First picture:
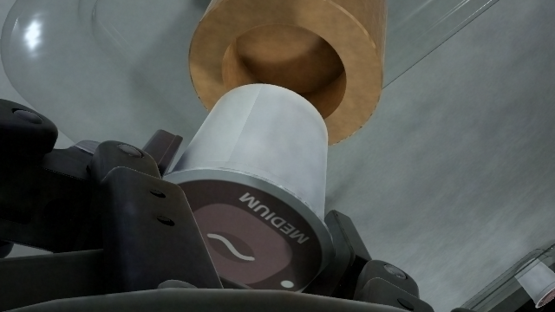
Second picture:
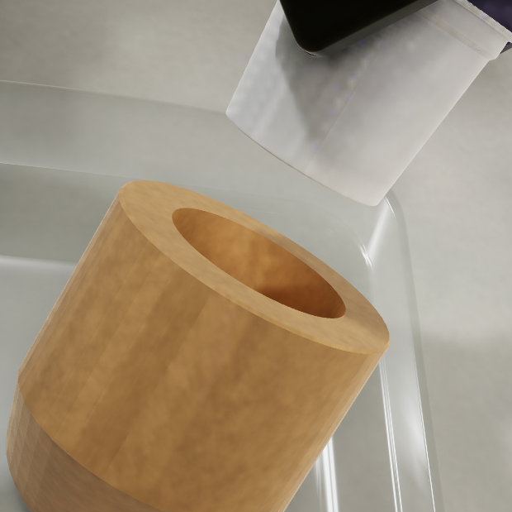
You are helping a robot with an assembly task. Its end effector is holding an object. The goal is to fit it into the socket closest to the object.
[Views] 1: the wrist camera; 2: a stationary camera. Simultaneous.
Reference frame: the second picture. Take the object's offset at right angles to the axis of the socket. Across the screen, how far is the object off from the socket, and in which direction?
3.5 mm to the left
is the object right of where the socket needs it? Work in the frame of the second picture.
no
